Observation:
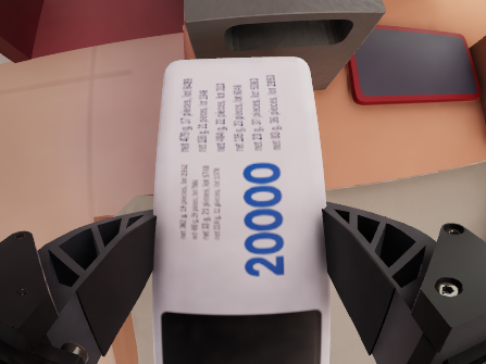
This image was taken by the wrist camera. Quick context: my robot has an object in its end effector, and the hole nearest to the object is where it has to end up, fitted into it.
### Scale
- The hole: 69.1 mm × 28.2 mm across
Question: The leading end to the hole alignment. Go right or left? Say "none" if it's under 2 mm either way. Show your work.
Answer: Leading end at x=236, y=66, hole at x=289, y=35
Gap along the axis ≈ 17.2 mm
Pushed straight in, it lands at x=233, y=36
Its miss has a component of 55.9 px left
Scale that way ≈ 1.93 px/mm
Offset = 55.9 / 1.93 = 29.0 mm
Final answer: right
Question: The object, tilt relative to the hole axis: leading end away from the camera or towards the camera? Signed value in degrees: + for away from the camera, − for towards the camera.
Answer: +9
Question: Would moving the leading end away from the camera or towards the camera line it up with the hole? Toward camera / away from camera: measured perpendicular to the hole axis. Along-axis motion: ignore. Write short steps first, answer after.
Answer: Leading end at x=236, y=66, hole at x=289, y=35
Gap along the axis ≈ 17.2 mm
Pushed straight in, it lands at x=233, y=36
Its miss has a component of 7.2 px towards the camera
Scale that way ≈ 0.94 px/mm
Offset = 7.2 / 0.94 = 7.7 mm
Final answer: away
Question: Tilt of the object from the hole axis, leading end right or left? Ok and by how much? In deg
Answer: right, 3°
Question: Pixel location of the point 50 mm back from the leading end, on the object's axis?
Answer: x=239, y=169
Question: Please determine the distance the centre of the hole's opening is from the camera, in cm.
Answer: 15.6 cm
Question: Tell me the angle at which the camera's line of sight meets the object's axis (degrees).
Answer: 57°
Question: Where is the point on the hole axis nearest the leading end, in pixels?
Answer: x=295, y=64
